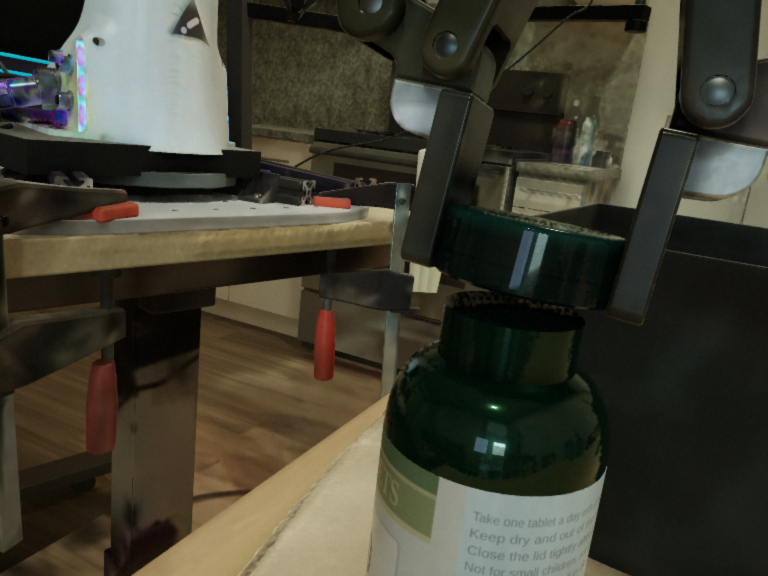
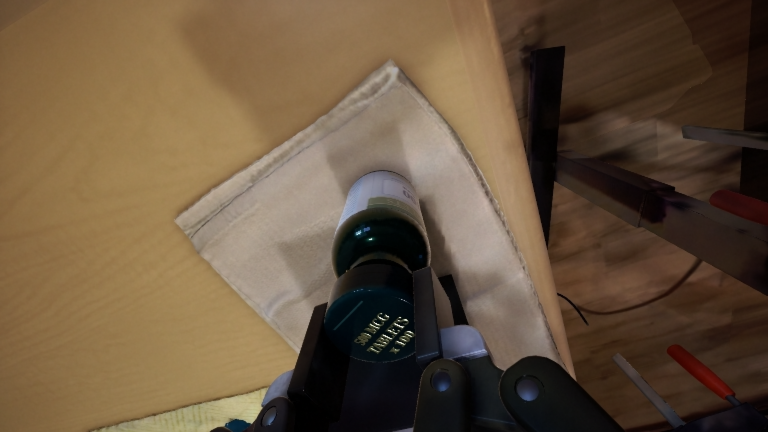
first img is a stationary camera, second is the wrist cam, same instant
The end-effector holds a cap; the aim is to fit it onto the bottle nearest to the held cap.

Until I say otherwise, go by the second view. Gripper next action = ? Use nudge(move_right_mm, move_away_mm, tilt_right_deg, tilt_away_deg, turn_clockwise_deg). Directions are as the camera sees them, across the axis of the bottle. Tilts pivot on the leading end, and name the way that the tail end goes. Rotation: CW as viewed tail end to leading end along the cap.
nudge(0.0, -1.7, 0, -6, 0)
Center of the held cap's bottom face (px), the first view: [522, 284]
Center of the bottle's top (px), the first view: [513, 309]
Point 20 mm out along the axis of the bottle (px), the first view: [528, 218]
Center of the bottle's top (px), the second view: [379, 289]
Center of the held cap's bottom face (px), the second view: [378, 301]
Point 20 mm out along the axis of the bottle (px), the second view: [377, 325]
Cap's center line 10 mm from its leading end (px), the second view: [377, 321]
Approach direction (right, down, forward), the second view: [0.01, -0.40, 0.92]
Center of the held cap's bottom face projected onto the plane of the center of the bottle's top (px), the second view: [379, 293]
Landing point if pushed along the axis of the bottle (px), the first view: [518, 308]
